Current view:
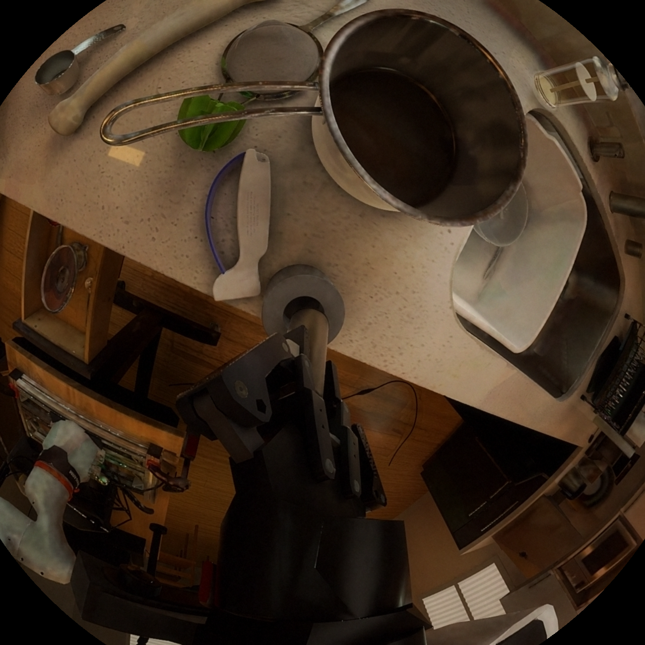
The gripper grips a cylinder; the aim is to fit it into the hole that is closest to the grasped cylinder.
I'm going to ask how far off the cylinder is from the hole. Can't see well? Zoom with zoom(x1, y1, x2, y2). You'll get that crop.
zoom(260, 260, 360, 360)
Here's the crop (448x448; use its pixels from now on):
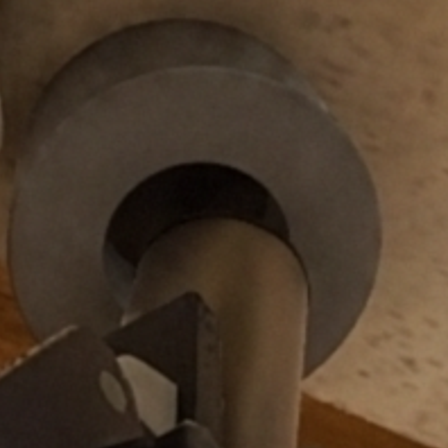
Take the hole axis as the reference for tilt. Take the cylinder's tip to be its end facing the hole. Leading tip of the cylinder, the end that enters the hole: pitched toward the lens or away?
Toward the lens
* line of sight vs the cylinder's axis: 36°
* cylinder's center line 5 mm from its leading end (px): [219, 301]
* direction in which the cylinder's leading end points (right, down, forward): [0.07, -0.58, 0.81]
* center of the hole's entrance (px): [197, 252]
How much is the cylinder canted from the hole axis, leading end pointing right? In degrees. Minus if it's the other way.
+15
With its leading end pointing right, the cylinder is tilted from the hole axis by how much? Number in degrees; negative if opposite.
+15
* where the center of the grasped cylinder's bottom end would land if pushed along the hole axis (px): [215, 262]
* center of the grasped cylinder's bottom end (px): [222, 285]
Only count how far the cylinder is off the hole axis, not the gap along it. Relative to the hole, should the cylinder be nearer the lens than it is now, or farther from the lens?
Nearer
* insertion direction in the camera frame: [-0.16, -0.40, 0.90]
